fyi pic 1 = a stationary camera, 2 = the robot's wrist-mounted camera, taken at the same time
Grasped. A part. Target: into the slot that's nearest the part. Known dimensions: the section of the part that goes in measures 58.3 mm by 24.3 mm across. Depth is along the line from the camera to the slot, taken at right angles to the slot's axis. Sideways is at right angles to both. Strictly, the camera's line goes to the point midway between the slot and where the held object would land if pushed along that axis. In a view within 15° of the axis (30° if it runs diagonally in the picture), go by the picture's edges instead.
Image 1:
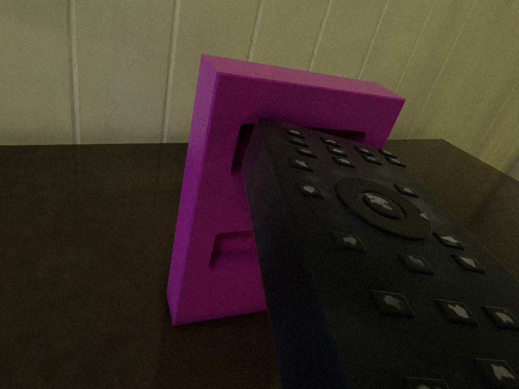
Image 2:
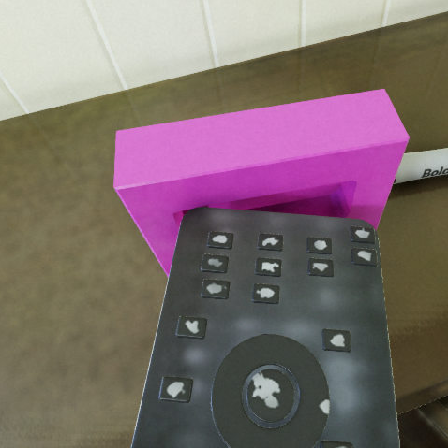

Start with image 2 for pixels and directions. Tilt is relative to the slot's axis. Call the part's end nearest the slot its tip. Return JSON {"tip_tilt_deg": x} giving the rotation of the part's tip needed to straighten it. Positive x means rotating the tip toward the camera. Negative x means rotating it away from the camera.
{"tip_tilt_deg": 2}

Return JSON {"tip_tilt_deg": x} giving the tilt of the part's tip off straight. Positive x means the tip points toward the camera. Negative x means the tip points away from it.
{"tip_tilt_deg": -2}

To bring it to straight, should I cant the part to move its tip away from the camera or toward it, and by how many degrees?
Tip toward the camera, 2°

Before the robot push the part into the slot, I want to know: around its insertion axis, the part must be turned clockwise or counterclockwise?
Counterclockwise

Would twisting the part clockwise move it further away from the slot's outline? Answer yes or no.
Yes

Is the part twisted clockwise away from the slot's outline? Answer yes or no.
Yes

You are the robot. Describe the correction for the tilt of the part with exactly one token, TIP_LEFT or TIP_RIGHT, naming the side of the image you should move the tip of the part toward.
TIP_LEFT

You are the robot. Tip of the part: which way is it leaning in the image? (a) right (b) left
a

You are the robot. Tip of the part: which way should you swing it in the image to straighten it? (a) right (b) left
b

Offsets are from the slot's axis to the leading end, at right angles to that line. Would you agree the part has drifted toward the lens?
Yes

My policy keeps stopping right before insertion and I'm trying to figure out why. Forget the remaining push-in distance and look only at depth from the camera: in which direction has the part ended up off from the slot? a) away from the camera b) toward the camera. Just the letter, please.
b

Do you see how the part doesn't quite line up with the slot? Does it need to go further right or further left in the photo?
It needs to go further left.
